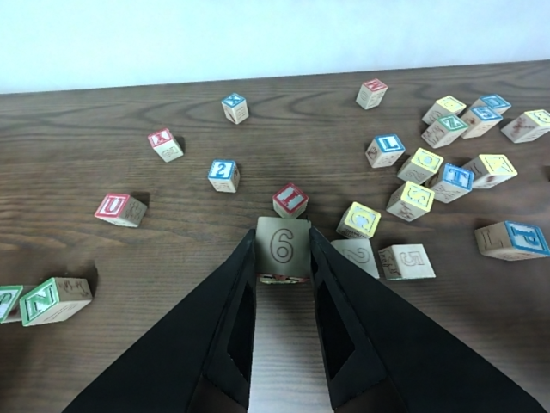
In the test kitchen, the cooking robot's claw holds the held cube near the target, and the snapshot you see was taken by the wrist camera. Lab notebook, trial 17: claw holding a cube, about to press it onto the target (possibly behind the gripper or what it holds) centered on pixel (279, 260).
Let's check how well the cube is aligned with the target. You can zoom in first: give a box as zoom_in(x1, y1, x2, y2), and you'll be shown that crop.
zoom_in(240, 220, 340, 320)
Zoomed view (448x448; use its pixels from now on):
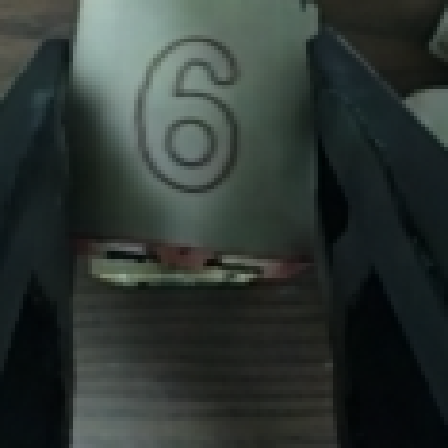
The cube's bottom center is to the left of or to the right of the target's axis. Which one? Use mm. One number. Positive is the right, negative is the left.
2.3
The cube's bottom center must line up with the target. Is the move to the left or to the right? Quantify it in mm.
2.3 mm left
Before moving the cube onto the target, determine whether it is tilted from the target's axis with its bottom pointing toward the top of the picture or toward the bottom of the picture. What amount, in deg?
1° down
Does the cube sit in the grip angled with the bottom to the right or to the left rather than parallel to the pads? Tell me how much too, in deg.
1° right
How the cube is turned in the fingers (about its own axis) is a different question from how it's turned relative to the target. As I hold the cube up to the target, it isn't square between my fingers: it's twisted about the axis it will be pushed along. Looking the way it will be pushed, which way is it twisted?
Clockwise
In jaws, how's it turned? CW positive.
+8°
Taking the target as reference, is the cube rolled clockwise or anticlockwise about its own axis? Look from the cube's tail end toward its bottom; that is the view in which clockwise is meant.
clockwise
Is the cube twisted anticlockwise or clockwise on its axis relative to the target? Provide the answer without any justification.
clockwise
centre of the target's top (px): (176, 178)
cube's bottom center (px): (189, 159)
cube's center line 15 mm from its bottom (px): (189, 137)
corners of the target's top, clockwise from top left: (96, 93), (253, 91), (265, 273), (91, 274)
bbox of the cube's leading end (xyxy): [79, 55, 288, 279]
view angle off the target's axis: 8°
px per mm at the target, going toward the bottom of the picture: 5.9
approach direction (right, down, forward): [0.04, 0.44, 0.90]
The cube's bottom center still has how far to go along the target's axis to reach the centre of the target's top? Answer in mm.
Unclear when looking along the axis: about 14 to 29 mm. A side view would help.
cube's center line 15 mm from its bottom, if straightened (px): (189, 139)
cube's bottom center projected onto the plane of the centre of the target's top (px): (189, 180)
